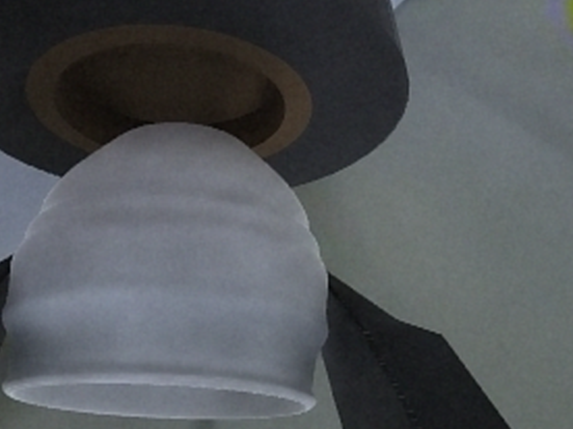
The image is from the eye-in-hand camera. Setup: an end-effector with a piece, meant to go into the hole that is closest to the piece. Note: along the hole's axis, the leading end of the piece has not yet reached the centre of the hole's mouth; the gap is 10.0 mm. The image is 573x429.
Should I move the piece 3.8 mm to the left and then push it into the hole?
Yes. It's already straight, so go ahead.
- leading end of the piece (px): [181, 152]
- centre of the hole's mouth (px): [169, 110]
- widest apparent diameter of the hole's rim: 232 px
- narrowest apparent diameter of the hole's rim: 116 px
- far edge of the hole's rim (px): [165, 159]
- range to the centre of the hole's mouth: 14.0 cm
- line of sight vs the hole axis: 61.7°
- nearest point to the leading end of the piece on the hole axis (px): [165, 149]
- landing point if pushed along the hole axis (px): [185, 113]
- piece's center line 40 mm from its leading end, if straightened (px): [161, 368]
